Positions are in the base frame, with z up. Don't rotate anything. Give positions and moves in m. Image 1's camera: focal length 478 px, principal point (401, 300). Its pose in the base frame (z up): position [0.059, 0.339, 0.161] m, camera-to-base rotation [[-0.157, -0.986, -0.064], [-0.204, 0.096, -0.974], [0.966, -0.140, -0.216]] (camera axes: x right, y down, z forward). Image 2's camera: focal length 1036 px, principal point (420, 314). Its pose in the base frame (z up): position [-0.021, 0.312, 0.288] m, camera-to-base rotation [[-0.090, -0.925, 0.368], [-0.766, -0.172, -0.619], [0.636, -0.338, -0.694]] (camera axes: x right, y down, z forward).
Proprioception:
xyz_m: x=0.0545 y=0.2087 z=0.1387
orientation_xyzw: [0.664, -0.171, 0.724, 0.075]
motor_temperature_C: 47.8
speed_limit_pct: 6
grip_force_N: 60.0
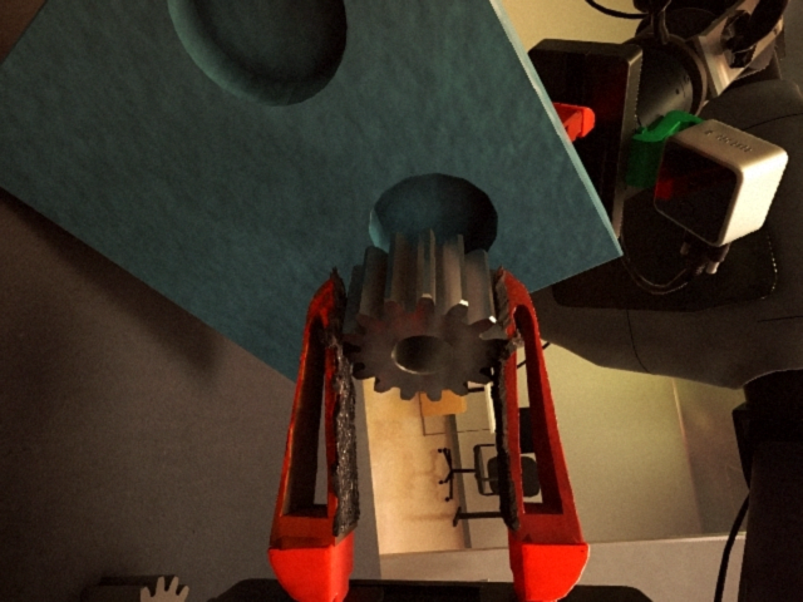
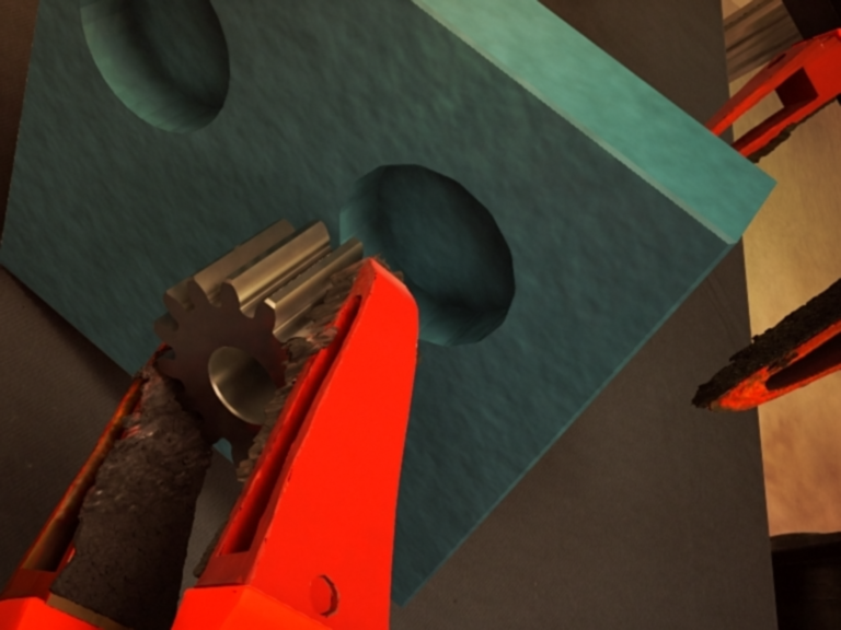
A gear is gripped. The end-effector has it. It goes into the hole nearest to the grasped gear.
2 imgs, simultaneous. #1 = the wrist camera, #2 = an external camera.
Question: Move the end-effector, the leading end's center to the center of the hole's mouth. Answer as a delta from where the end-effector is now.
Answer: x=0.0175 y=-0.0243 z=0.0019
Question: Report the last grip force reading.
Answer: 60.0 N
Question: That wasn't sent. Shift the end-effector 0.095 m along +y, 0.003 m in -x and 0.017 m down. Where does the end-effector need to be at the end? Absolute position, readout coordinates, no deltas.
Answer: x=0.0515 y=0.3037 z=0.1217
